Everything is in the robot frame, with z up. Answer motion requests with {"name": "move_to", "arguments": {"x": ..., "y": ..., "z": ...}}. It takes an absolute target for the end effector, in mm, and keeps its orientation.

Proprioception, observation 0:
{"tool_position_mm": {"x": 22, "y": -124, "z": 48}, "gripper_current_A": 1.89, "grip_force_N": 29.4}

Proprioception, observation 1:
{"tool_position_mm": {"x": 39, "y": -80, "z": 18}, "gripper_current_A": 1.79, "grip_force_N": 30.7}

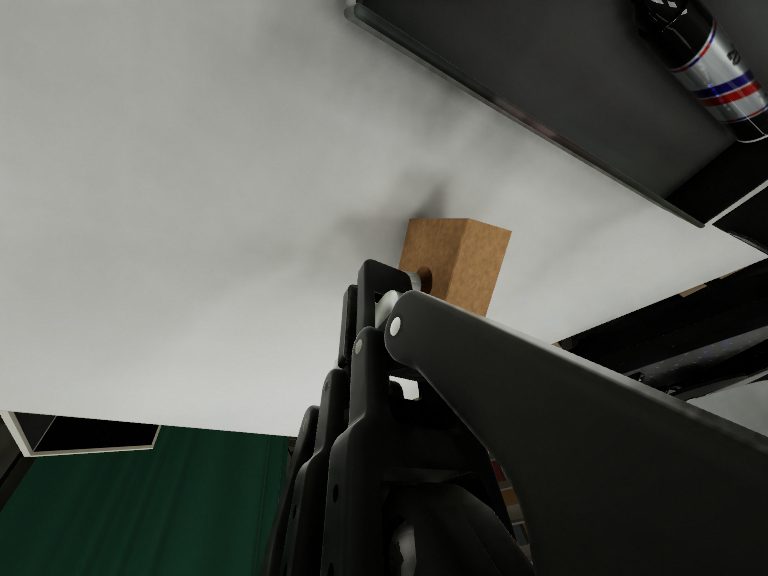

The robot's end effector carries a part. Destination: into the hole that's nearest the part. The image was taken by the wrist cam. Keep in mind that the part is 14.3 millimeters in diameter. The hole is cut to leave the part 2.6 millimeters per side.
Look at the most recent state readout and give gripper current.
1.79 A
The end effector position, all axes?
{"x": 39, "y": -80, "z": 18}
